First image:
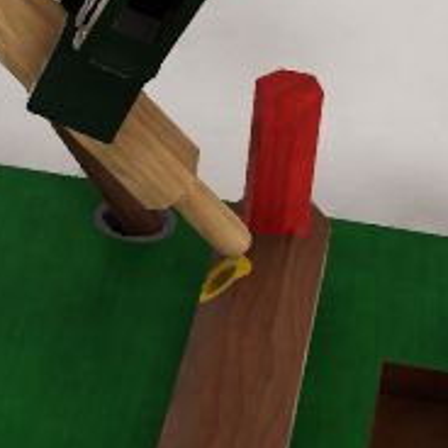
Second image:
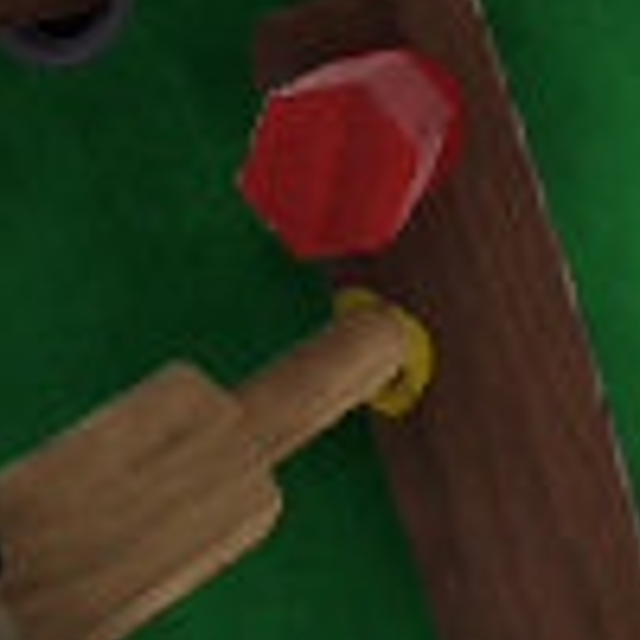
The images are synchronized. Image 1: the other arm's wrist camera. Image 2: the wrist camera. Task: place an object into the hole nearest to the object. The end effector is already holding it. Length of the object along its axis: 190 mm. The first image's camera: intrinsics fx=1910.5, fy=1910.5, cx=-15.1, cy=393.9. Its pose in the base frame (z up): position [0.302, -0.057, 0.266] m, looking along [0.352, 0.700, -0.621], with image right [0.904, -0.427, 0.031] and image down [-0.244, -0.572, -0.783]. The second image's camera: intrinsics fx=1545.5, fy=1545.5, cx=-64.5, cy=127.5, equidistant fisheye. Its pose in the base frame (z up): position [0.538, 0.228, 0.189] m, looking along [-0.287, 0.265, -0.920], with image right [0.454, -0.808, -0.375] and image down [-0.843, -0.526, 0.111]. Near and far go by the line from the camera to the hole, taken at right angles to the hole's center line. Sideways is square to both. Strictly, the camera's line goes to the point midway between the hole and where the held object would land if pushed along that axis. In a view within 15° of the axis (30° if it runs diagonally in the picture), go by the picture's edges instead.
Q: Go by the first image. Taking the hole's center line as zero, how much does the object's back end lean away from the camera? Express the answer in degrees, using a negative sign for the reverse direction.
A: -8

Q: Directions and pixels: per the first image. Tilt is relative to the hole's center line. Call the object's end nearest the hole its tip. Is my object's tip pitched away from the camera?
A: Yes.
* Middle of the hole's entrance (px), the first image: (220, 277)
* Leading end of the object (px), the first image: (240, 247)
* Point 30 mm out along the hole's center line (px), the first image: (126, 179)
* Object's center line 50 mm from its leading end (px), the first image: (85, 89)
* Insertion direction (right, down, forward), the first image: [0.69, 0.66, 0.29]
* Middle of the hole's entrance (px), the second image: (374, 350)
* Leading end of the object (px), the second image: (389, 329)
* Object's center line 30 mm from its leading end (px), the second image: (155, 492)
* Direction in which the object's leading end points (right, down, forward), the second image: [0.82, -0.42, 0.39]
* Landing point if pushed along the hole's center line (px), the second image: (405, 321)
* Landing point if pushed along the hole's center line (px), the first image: (247, 254)

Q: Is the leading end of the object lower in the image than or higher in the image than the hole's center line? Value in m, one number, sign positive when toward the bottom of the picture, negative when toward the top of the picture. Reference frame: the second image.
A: -0.0013

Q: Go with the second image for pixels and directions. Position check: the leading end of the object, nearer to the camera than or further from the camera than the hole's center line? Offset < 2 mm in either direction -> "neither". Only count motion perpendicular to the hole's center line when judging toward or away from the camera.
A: Nearer

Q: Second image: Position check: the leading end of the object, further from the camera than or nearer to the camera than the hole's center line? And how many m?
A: Nearer, 0.0074 m
